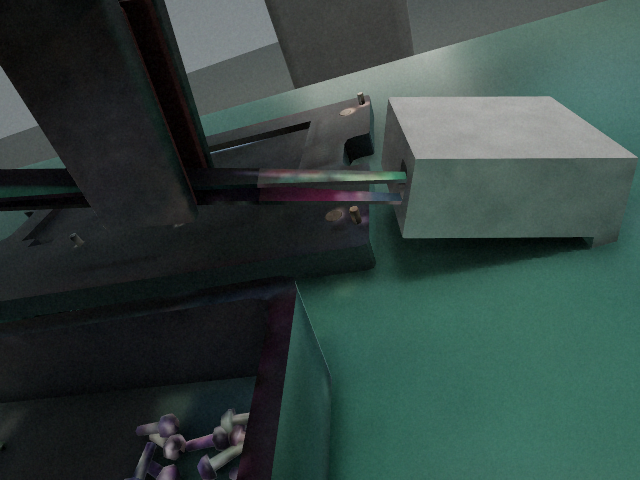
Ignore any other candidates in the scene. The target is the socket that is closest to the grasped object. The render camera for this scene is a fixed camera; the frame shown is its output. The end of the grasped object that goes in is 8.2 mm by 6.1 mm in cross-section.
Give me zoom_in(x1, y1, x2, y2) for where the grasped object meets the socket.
zoom_in(290, 110, 460, 280)
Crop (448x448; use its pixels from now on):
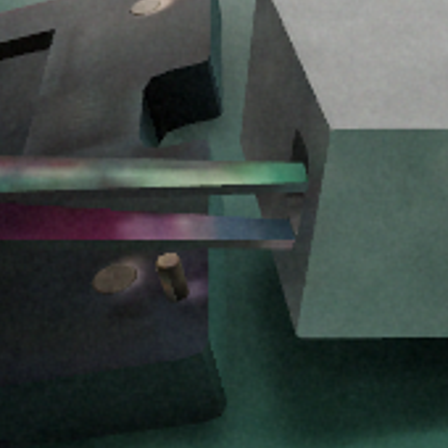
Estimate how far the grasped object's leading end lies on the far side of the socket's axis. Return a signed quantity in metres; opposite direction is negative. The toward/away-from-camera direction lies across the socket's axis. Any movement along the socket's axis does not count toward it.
-0.0061
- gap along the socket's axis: 0.0011 m
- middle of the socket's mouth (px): [296, 181]
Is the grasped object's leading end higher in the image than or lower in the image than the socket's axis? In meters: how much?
lower, 0.0025 m
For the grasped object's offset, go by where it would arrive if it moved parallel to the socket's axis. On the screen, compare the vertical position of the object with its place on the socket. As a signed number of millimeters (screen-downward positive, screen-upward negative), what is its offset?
+2.5 mm
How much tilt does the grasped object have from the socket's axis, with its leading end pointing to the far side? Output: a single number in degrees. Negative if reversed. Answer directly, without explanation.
0.7
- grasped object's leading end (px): [298, 206]
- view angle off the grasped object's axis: 76.5°
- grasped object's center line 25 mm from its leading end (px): [44, 204]
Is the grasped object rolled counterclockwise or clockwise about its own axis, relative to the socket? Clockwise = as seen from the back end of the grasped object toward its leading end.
clockwise
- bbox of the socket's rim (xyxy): [284, 122, 310, 239]
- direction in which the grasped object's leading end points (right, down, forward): [1.00, 0.00, 0.03]
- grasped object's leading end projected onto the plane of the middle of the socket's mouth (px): [309, 206]
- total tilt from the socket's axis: 1.0°
